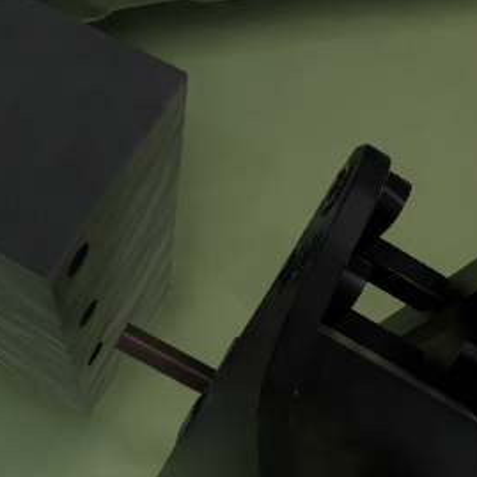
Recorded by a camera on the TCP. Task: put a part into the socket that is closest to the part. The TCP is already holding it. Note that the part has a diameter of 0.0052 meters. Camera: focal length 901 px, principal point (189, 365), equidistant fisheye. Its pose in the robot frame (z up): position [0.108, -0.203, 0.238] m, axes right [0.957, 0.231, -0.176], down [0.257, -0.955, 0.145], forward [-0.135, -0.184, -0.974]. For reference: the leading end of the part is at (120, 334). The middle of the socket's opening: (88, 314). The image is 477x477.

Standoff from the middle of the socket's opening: 7.0 mm
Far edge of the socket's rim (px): (91, 315)
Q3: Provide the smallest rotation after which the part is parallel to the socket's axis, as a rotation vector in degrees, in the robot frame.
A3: [-4, -14, 2]
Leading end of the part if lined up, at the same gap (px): (121, 333)
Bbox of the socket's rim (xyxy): [79, 299, 96, 328]
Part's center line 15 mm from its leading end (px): (193, 374)
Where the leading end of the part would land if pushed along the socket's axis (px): (87, 315)
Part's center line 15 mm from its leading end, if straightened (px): (193, 376)
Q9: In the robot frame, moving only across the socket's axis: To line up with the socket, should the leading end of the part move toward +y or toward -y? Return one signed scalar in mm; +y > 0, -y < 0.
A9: 0.3
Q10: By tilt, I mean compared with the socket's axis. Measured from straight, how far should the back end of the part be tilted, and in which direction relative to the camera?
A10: 15°, toward the camera
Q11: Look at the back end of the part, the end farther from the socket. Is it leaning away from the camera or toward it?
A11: Away
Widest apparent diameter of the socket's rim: 34 px
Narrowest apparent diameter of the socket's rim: 7 px
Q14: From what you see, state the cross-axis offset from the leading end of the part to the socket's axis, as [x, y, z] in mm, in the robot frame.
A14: [0.1, 0.3, -0.2]
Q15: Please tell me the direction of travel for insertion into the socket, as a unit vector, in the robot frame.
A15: [-0.97, 0.26, 0.00]
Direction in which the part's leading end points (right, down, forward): [-0.87, -0.47, -0.17]
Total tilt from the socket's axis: 15°
